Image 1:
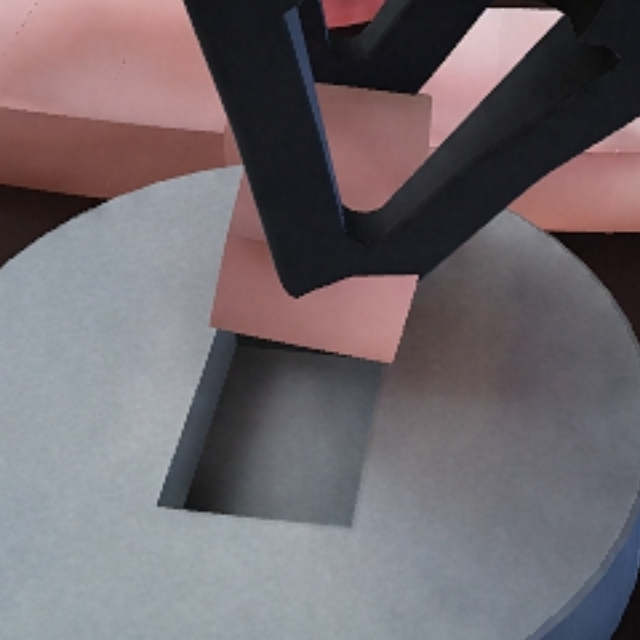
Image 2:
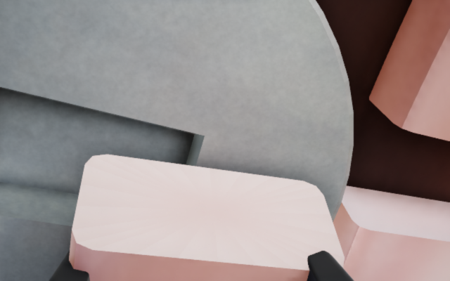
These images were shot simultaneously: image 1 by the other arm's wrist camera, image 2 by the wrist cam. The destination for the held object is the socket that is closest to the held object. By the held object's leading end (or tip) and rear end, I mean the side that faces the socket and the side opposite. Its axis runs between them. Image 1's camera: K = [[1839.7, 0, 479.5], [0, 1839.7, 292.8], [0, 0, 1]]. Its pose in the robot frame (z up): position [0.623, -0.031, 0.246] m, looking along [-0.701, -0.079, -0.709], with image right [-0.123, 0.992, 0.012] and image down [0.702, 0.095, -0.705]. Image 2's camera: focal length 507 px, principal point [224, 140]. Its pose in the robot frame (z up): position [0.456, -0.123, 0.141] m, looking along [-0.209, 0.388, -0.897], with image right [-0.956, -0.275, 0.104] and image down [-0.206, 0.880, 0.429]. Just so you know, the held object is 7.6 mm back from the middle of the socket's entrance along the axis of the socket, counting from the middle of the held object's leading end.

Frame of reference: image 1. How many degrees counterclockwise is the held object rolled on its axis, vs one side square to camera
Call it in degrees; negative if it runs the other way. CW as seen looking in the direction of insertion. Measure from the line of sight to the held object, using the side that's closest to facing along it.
3.0

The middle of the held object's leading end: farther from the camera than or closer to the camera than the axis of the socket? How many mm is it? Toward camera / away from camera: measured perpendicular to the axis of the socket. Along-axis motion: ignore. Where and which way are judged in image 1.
20.2 mm farther

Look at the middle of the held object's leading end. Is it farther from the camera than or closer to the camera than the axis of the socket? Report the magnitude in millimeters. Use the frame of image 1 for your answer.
20.2 mm farther

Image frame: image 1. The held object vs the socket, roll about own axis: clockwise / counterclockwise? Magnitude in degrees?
4.2° counterclockwise

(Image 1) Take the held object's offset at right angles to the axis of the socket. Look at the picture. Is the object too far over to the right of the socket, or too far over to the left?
right

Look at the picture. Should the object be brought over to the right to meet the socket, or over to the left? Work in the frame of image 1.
left

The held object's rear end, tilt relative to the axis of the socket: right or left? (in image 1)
right

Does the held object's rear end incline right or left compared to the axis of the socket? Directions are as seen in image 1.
right

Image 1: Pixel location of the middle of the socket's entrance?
[283, 402]

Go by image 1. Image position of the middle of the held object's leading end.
[315, 256]

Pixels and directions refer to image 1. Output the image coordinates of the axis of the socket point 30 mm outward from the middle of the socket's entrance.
[268, 243]

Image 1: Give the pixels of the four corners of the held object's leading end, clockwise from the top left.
[247, 153], [410, 188], [389, 369], [207, 333]

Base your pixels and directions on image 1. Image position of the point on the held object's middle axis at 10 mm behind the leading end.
[327, 205]

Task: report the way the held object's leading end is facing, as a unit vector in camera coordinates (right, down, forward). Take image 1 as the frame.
[-0.24, 0.70, 0.68]

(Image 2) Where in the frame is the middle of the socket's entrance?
[81, 170]

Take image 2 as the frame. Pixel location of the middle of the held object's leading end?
[195, 218]

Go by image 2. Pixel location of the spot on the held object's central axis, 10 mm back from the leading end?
[197, 263]

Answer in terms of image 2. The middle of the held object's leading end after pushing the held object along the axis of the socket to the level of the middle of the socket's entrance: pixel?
[193, 195]

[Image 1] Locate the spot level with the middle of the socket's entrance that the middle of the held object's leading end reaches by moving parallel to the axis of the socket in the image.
[317, 294]

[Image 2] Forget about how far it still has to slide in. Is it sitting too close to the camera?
No
